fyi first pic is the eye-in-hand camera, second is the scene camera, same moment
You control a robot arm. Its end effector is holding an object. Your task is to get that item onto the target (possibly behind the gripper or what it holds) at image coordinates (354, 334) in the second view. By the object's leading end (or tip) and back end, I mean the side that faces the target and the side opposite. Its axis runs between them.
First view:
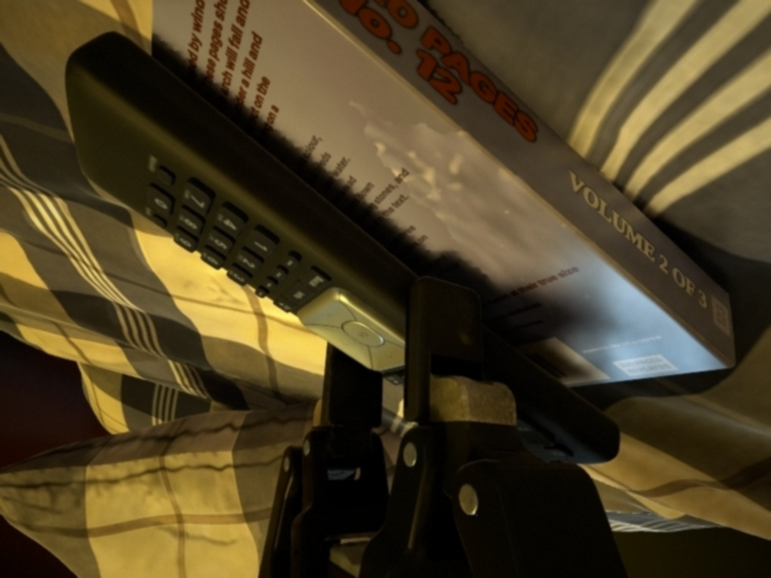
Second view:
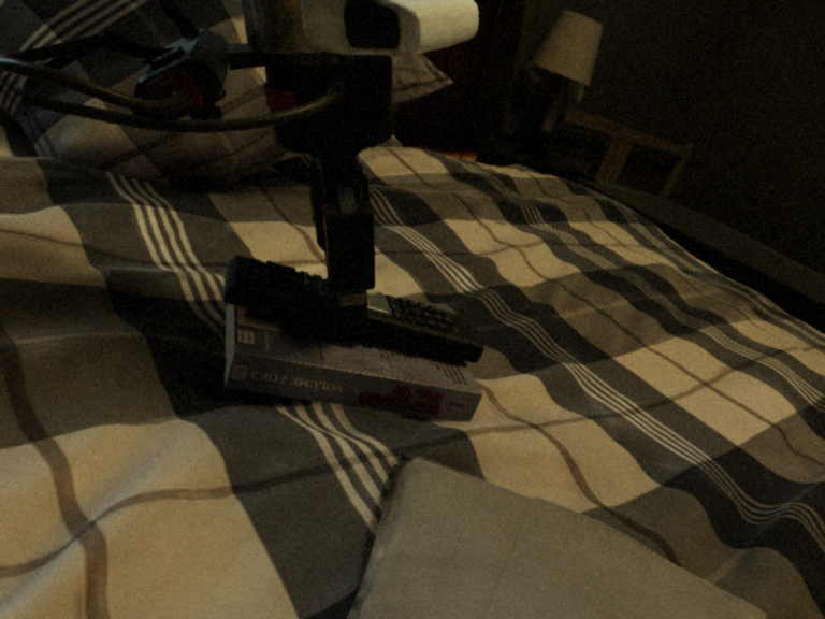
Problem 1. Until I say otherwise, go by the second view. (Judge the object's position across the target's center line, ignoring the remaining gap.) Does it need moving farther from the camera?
No.
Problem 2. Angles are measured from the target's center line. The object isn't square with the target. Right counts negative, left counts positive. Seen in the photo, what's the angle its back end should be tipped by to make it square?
2°
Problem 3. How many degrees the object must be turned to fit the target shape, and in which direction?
2° counterclockwise
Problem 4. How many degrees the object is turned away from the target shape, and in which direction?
2° clockwise
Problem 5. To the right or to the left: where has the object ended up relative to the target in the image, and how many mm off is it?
To the left, 3.2 mm
